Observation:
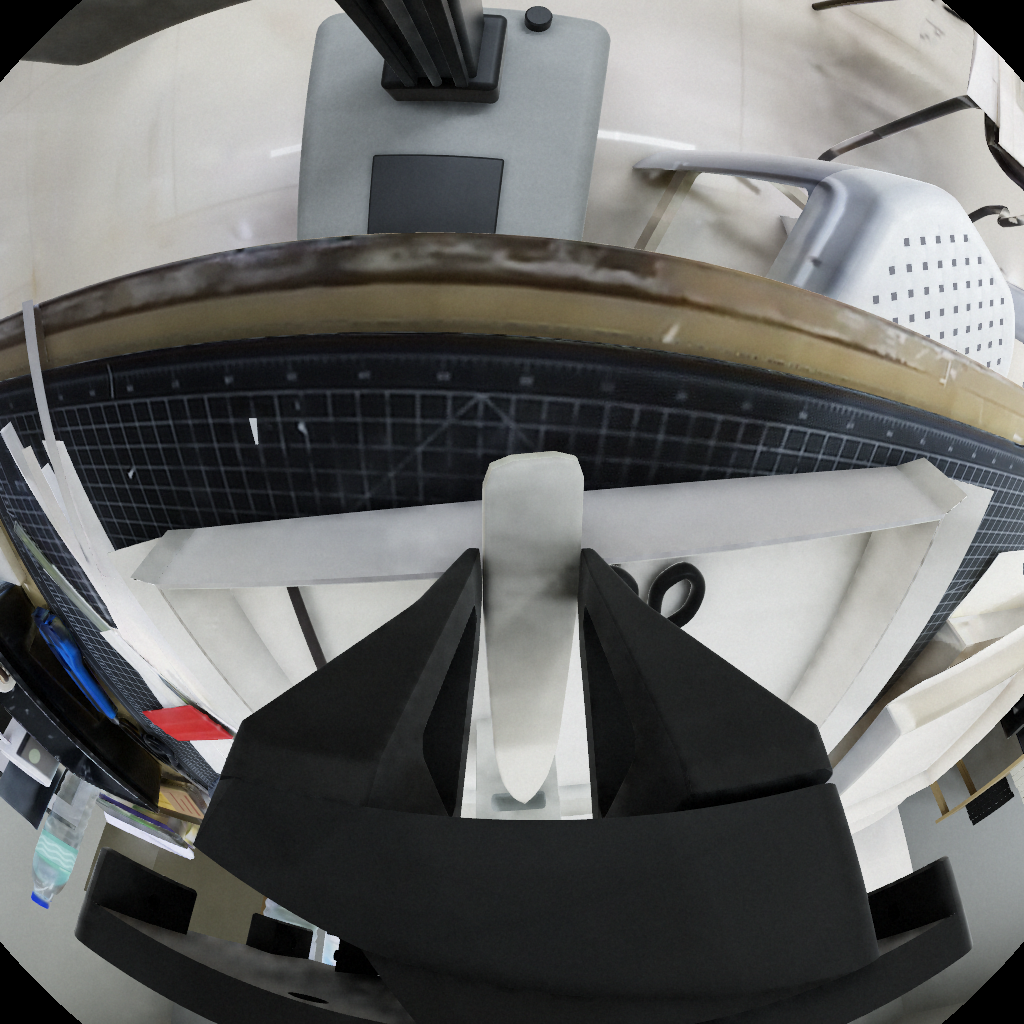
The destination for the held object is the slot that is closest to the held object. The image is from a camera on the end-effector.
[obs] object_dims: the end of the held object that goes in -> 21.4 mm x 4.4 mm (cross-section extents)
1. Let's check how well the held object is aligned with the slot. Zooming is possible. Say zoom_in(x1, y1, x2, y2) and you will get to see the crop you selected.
zoom_in(460, 710, 580, 830)
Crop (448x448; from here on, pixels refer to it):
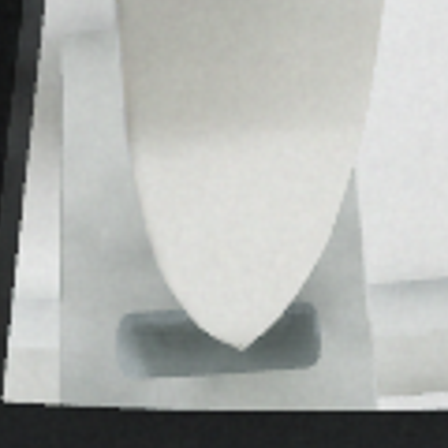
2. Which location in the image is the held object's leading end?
[238, 337]
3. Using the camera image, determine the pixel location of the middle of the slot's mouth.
[218, 340]
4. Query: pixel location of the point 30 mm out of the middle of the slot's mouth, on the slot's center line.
[195, 261]
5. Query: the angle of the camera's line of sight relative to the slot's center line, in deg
20
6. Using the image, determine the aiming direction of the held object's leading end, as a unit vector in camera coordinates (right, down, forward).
[0.00, 0.83, 0.55]
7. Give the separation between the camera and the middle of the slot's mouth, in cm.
24.2 cm
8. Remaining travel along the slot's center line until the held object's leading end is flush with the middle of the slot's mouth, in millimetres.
0.2 mm
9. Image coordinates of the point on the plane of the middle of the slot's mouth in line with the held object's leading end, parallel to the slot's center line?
[238, 338]
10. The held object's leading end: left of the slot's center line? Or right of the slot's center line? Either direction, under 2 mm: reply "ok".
right
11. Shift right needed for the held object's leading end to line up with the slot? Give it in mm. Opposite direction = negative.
-2.6
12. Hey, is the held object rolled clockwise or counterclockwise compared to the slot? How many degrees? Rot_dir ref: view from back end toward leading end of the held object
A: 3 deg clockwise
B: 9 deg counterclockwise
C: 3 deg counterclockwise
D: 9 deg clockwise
B
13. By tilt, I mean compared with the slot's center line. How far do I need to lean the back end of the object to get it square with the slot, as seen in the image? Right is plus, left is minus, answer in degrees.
-6°
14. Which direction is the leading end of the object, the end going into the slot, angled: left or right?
left
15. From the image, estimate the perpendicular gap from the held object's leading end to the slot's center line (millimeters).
2.7
